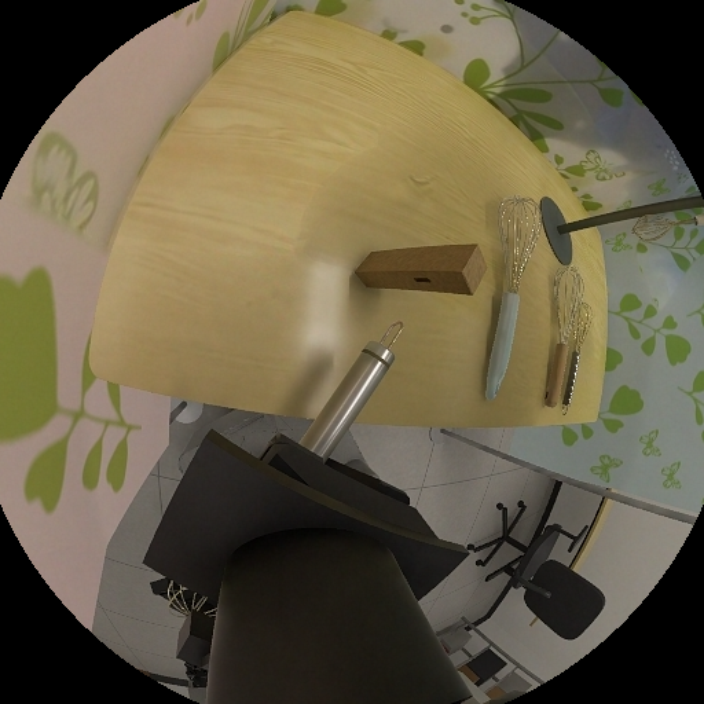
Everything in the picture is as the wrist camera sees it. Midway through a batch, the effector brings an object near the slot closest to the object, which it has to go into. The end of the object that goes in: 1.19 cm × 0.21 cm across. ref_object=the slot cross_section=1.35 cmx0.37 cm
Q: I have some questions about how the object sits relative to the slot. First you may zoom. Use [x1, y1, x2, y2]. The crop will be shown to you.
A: [310, 240, 450, 380]
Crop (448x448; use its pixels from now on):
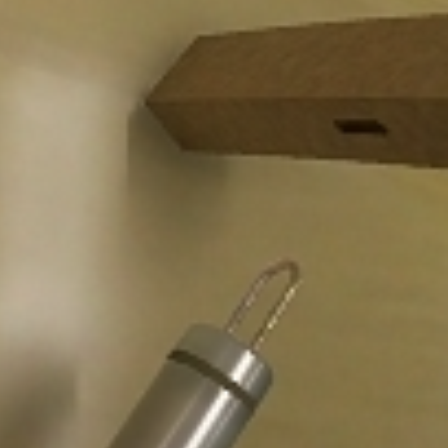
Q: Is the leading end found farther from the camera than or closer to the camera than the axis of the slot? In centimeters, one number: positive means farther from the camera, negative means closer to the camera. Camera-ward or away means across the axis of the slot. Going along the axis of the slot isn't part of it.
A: 0.65
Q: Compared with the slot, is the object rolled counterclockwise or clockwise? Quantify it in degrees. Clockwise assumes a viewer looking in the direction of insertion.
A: Can't tell exactly from this view: probably between 13 degrees clockwise and 20 degrees counterclockwise. I'd look again from closer, or from another side.
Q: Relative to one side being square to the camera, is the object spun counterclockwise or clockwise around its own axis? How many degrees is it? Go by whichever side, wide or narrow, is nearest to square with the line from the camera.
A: Unclear from this view: somewhere between 55 degrees clockwise and 23 degrees clockwise. I'd look again from closer, or from another side.
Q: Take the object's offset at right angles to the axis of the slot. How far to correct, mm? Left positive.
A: 3.4 mm
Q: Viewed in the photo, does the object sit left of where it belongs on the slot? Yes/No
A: No
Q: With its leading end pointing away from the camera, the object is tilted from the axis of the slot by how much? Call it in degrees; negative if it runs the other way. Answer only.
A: -3
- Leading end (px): (291, 260)
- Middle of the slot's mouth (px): (360, 127)
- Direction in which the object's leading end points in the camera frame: [0.56, -0.81, 0.16]
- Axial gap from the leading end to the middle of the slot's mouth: 2.97 cm
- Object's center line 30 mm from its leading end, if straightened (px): (204, 386)
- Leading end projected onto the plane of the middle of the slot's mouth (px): (365, 151)
